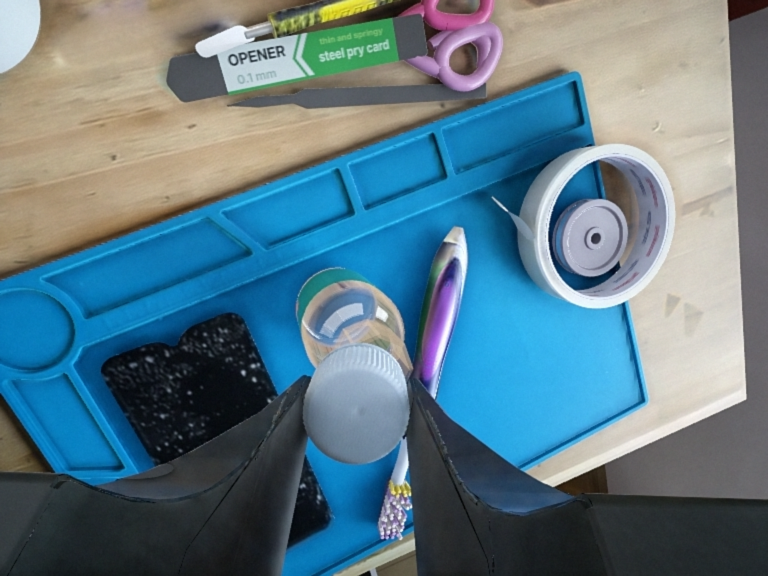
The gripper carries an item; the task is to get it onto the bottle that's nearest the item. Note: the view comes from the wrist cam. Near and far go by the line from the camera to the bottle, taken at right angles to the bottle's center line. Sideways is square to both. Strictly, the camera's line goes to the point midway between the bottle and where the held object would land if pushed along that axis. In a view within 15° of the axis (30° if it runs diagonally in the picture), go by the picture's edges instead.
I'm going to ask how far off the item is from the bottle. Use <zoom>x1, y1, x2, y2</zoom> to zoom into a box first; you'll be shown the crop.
<zoom>250, 300, 430, 480</zoom>
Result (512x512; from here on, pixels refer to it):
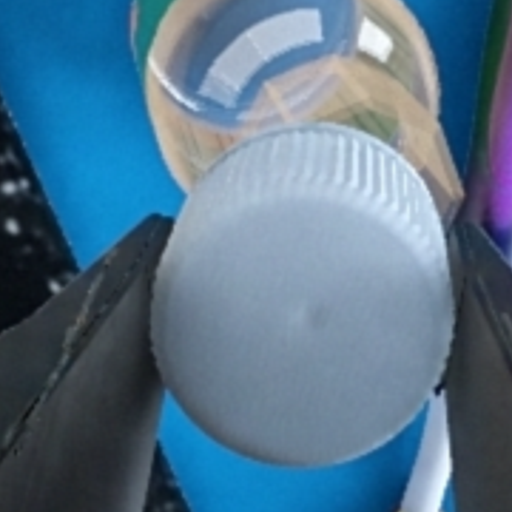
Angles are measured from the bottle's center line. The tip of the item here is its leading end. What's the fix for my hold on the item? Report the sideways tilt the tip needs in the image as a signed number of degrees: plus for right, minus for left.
-10°
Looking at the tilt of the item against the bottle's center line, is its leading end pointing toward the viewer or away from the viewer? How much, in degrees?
11° away
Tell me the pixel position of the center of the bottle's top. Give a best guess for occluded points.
(362, 200)
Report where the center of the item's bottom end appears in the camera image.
(309, 251)
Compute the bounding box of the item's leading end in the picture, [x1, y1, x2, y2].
[176, 120, 443, 378]
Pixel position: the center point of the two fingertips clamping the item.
(310, 207)
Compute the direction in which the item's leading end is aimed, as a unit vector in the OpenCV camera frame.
[-0.02, -0.11, 0.99]
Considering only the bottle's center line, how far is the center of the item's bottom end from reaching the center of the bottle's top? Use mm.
5.8 mm
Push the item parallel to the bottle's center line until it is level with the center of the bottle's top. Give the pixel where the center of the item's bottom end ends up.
(300, 231)
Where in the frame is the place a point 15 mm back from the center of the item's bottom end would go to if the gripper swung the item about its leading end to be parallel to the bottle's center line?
(338, 308)
